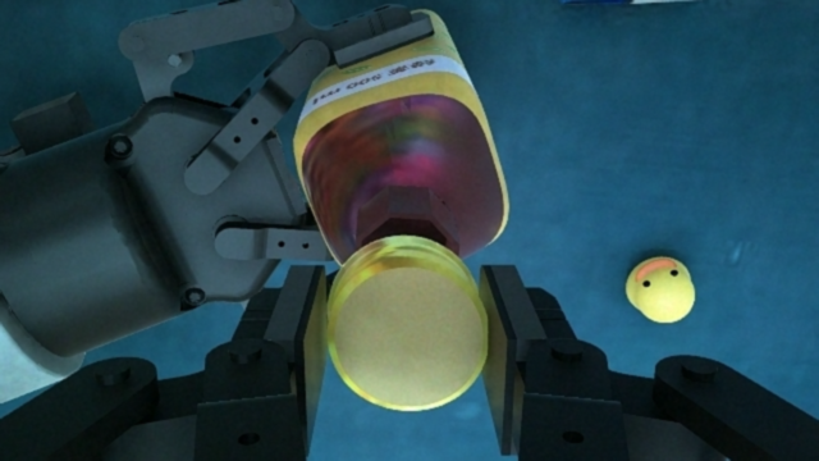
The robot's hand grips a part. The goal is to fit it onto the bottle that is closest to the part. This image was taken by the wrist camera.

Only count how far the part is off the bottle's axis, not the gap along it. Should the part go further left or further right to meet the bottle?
right

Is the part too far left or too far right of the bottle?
left

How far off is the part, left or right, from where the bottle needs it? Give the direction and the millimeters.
1.0 mm left

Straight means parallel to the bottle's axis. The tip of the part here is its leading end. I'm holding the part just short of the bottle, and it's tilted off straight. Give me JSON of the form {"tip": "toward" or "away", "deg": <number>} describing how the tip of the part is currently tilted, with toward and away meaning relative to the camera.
{"tip": "away", "deg": 15}

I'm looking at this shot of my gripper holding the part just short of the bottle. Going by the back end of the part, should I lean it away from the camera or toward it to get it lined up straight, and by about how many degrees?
Away from the camera, 15°

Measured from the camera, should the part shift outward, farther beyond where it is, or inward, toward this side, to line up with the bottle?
Outward

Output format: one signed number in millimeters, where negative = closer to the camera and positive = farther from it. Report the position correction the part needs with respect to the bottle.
0.6
